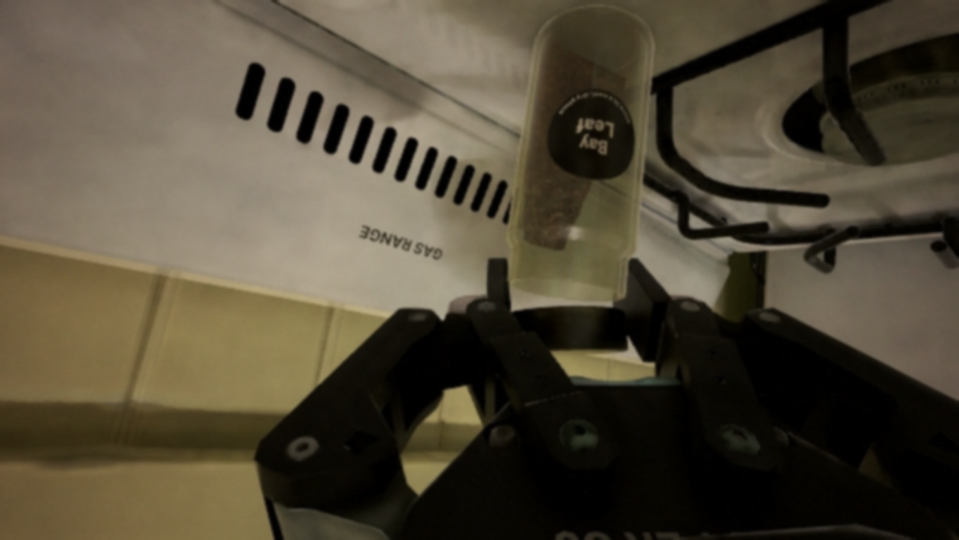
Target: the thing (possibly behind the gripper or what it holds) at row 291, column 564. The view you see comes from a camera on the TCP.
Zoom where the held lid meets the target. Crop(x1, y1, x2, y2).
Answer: crop(490, 180, 710, 400)
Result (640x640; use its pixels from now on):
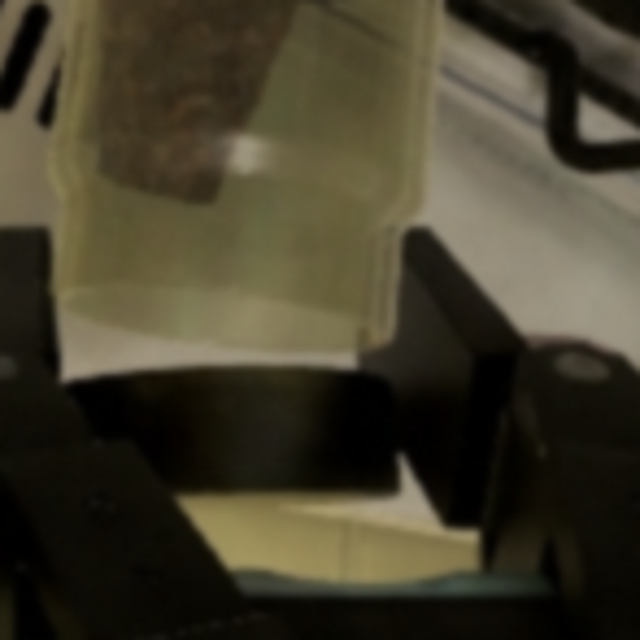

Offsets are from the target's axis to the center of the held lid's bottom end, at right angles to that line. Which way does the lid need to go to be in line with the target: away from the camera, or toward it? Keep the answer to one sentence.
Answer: It needs to go toward the camera.

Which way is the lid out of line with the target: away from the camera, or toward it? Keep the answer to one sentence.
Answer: It is out of line away from the camera.

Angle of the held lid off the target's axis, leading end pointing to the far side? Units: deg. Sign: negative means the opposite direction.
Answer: 1.0

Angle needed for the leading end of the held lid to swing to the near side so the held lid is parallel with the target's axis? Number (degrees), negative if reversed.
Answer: 1.0

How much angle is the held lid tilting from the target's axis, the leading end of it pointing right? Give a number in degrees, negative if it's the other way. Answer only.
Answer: -9.5
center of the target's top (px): (216, 323)
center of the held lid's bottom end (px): (211, 388)
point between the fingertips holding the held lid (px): (199, 292)
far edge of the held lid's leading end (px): (209, 407)
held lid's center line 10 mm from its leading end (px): (215, 469)
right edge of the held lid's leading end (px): (390, 383)
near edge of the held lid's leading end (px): (213, 364)
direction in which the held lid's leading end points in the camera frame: [-0.01, -0.97, 0.22]
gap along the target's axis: 5 mm
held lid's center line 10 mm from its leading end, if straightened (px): (201, 468)
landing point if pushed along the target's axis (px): (216, 347)
